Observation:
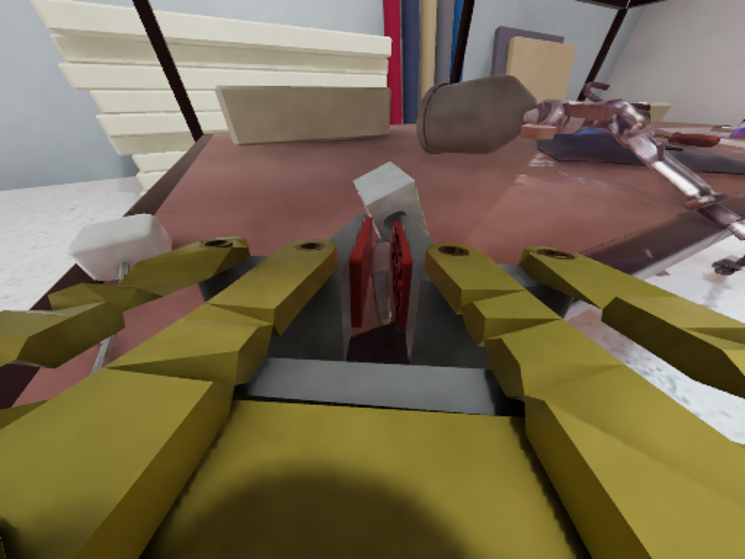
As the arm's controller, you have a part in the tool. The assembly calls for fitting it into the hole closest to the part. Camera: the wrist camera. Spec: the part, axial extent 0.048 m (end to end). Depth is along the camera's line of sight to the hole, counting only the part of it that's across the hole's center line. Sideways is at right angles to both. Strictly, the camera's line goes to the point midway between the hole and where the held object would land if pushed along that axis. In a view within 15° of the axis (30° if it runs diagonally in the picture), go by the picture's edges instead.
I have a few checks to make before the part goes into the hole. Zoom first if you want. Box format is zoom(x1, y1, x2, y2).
zoom(310, 160, 460, 310)
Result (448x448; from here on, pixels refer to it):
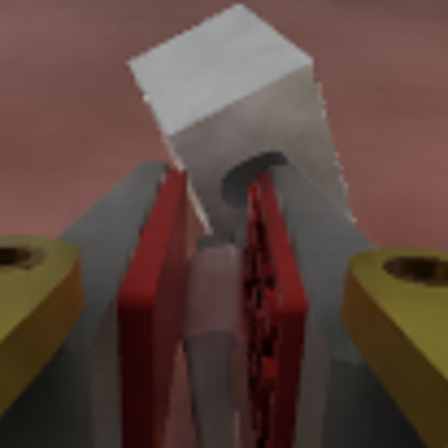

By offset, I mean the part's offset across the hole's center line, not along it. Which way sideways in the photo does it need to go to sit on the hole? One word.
right

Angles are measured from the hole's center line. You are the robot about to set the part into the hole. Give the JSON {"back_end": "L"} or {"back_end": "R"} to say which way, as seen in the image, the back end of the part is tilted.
{"back_end": "L"}

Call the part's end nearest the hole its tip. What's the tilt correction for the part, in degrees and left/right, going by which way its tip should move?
17° left

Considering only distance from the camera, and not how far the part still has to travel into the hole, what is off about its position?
It is too far from the camera

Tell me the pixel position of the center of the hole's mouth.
(255, 180)

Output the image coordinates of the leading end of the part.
(215, 235)

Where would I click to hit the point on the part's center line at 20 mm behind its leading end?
(214, 312)

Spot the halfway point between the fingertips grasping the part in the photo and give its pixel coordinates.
(215, 240)

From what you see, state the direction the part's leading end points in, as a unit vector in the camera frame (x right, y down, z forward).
[0.04, -0.73, 0.68]

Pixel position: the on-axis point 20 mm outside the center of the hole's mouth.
(295, 236)

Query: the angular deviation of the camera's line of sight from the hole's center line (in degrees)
31°

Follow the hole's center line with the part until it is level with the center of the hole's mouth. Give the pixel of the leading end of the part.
(211, 228)

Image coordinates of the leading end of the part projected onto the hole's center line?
(260, 187)

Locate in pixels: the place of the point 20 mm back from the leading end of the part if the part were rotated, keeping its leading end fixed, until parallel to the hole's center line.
(249, 298)

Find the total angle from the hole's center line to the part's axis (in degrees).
17°

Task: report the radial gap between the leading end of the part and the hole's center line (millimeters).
11.4 mm
